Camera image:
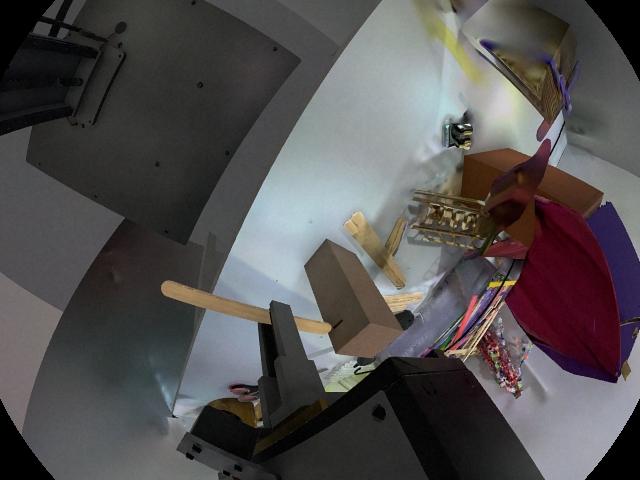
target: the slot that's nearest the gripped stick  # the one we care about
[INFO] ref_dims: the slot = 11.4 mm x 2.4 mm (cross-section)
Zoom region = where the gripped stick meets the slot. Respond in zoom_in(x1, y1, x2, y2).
zoom_in(280, 280, 380, 380)
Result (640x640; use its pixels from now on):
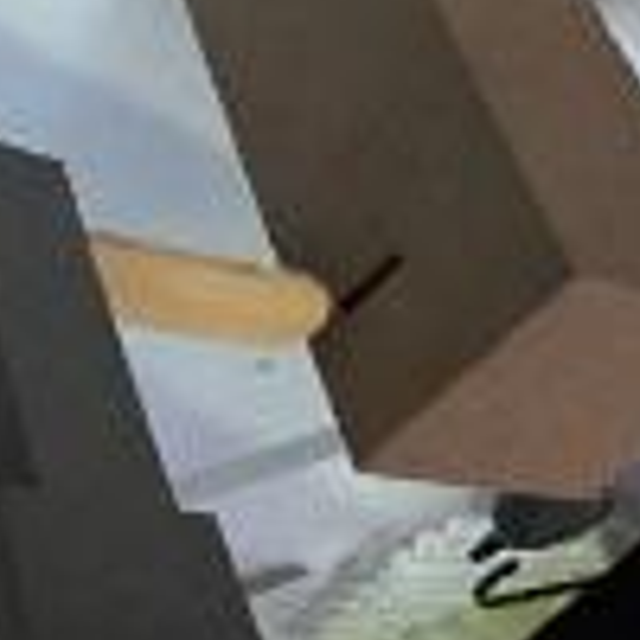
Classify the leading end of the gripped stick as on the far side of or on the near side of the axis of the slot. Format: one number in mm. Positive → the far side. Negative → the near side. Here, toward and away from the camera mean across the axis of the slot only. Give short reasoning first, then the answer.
Leading end at [321, 319], slot at [370, 284]
Gap along the axis ≈ 2.7 mm
Pushed straight in, it lands at [338, 323]
Its miss has a component of 21.6 px to the far side
Scale that way ≈ 5.56 px/mm
Offset = 21.6 / 5.56 = 3.9 mm
So: 3.9
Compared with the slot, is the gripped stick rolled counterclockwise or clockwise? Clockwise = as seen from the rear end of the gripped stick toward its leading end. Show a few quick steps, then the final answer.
Across its leading end, its midline runs from [306, 341] to [337, 296]
Matched to the slot, that would run from [304, 337] to [339, 301]
So it's rolled about 11° counterclockwise
So: Counterclockwise
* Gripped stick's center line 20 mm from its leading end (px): [185, 294]
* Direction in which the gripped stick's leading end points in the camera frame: [0.79, 0.35, 0.50]
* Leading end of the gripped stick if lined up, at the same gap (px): [354, 280]
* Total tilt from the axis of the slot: 4 deg
